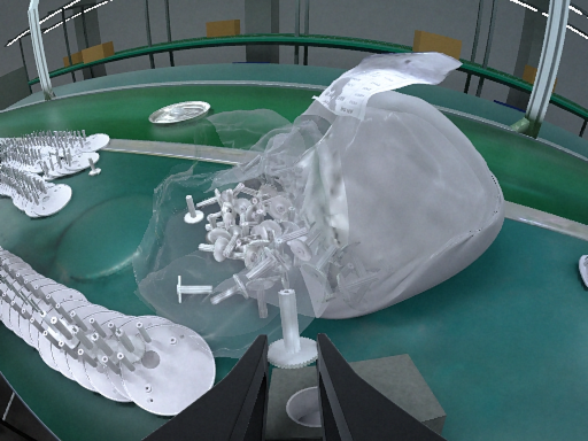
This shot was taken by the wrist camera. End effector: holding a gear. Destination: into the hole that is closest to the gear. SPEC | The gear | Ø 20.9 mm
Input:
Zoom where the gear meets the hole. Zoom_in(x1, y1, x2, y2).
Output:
zoom_in(180, 241, 380, 441)
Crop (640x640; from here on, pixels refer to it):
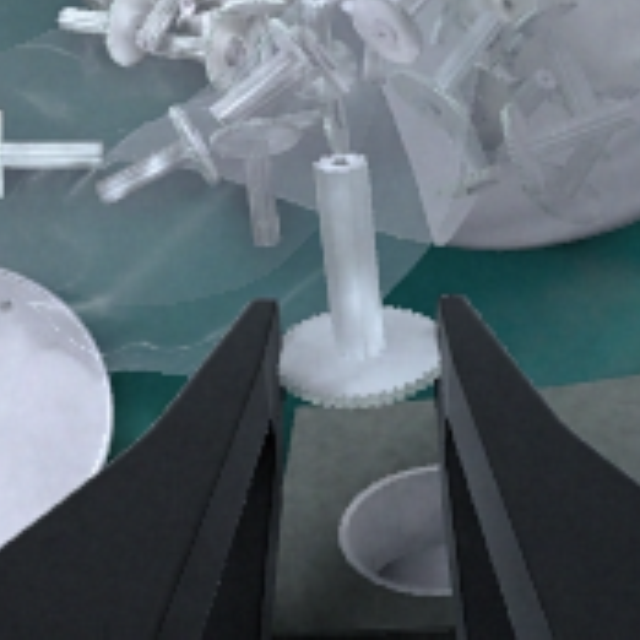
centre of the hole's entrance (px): (441, 525)
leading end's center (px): (361, 367)
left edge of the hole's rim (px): (347, 533)
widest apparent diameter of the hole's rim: 188 px
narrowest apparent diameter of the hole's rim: 119 px
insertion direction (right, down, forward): [0.09, 0.99, 0.09]
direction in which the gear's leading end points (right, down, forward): [0.08, 0.99, 0.11]
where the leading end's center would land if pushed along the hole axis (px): (380, 532)
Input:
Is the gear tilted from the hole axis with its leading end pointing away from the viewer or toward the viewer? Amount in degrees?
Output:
away, 1.4°
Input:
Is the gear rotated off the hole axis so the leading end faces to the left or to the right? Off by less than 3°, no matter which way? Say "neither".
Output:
neither
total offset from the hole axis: 8.2 mm
